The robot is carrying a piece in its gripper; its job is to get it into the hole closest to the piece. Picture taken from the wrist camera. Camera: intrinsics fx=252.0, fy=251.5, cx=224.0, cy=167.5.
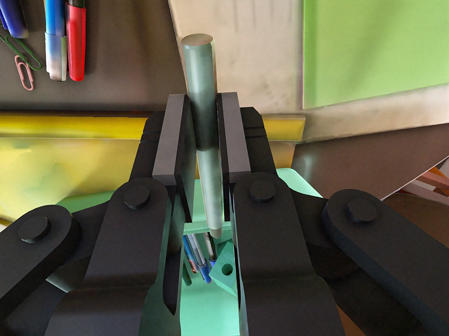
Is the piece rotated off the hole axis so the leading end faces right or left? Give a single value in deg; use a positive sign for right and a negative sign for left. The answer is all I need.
-7
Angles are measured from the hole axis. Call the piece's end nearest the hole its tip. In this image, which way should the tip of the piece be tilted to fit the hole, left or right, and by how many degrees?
Right, 7 degrees
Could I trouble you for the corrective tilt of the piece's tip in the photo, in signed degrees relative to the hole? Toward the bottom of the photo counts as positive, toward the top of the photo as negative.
-7°
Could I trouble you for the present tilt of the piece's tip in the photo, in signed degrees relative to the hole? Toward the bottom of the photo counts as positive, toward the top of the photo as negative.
+7°
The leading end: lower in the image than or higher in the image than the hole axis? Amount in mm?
Lower, 2.3 mm
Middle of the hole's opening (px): (227, 269)
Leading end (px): (216, 238)
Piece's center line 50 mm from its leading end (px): (211, 186)
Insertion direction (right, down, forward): [0.15, 0.57, 0.81]
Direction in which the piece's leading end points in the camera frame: [0.02, 0.68, 0.73]
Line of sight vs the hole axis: 15°
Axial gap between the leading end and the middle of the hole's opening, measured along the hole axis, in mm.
Unclear at this size: about 80 to 106 mm. A closer look would settle it.
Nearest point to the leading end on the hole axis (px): (207, 234)
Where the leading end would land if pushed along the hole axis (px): (233, 271)
